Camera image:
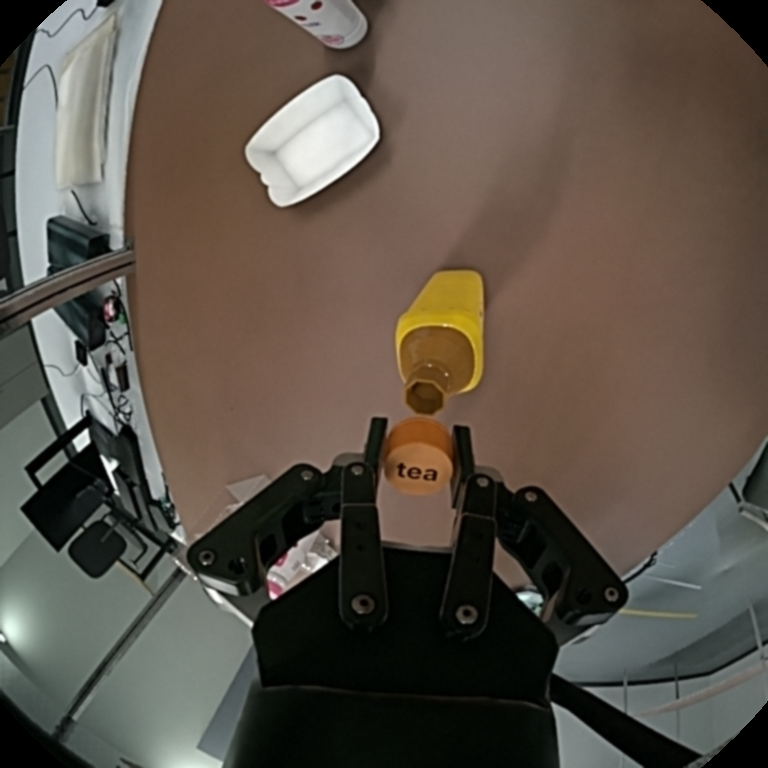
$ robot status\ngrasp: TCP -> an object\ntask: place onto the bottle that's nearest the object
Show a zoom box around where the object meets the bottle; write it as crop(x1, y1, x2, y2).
crop(340, 330, 490, 480)
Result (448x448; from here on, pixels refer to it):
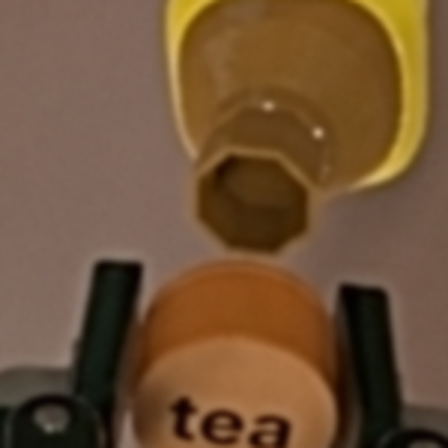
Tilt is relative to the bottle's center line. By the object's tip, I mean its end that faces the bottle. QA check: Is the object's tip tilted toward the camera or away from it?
The tip is tilted 5° away from the camera.
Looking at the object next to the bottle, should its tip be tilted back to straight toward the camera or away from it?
Its tip should be tilted back toward the camera.
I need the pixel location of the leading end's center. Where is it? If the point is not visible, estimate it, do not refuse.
(237, 336)
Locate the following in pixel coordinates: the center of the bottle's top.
(252, 204)
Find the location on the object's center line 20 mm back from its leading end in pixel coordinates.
(232, 419)
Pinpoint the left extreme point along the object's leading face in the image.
(143, 315)
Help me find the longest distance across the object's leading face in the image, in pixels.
192 px
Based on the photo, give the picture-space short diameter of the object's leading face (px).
152 px
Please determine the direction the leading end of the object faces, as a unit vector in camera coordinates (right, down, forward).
[0.11, -0.46, 0.88]
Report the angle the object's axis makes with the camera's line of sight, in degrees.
37 deg
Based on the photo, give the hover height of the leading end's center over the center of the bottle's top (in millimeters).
35.7 mm
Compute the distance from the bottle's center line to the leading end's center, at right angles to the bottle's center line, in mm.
4.7 mm
